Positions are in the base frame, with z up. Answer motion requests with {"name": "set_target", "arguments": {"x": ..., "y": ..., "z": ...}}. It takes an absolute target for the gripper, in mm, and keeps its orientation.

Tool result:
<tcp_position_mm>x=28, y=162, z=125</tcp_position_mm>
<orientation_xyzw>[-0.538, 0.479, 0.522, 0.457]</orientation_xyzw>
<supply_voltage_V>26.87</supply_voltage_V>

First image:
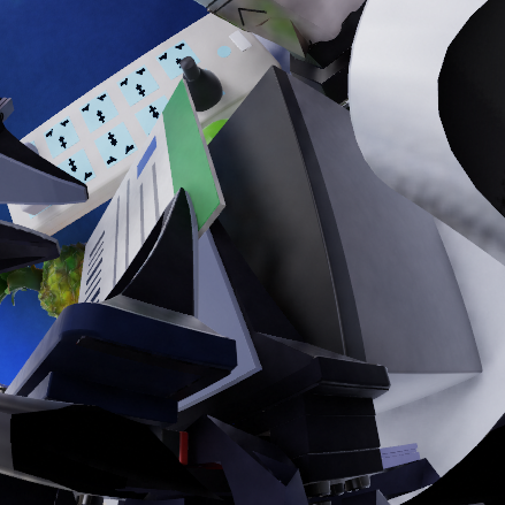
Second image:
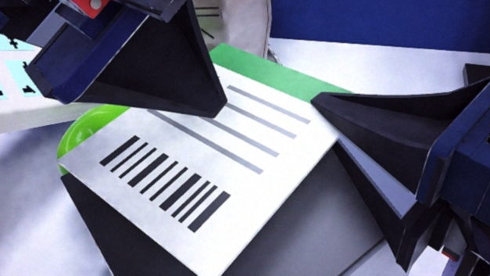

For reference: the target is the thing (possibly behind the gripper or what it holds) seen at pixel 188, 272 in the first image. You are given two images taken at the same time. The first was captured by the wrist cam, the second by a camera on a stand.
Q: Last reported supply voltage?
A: 26.87 V
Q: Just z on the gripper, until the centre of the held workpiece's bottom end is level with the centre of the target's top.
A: {"name": "set_target", "arguments": {"x": 28, "y": 162, "z": 97}}
